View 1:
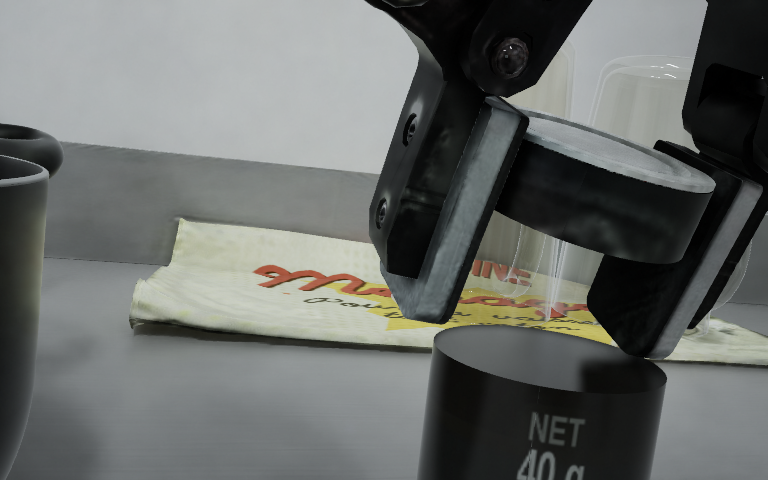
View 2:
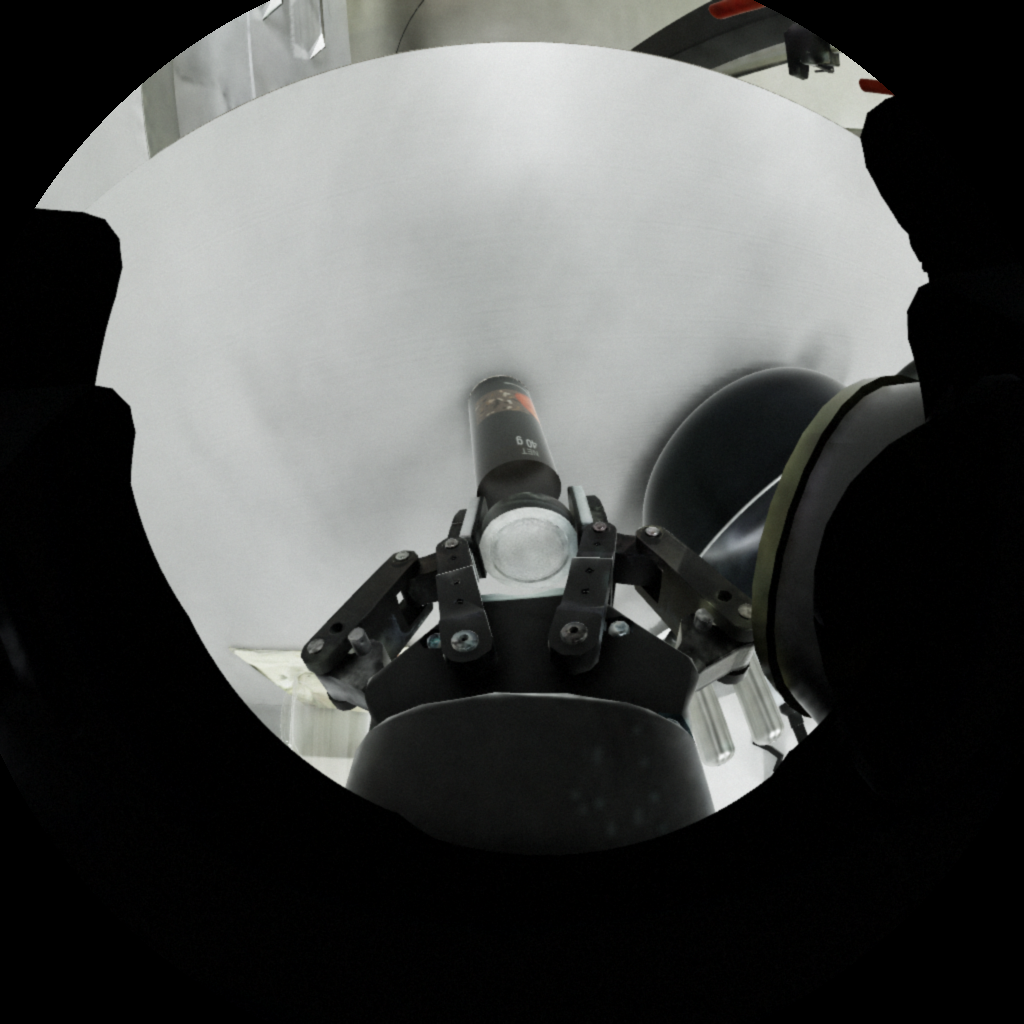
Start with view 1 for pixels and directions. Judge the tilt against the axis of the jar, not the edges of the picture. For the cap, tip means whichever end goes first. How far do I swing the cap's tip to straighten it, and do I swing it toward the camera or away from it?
10°, toward the camera
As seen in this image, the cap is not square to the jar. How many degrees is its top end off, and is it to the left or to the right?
13 degrees, to the right
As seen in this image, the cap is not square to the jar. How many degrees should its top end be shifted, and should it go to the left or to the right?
13 degrees, to the left
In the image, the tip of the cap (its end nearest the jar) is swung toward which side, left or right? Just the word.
left
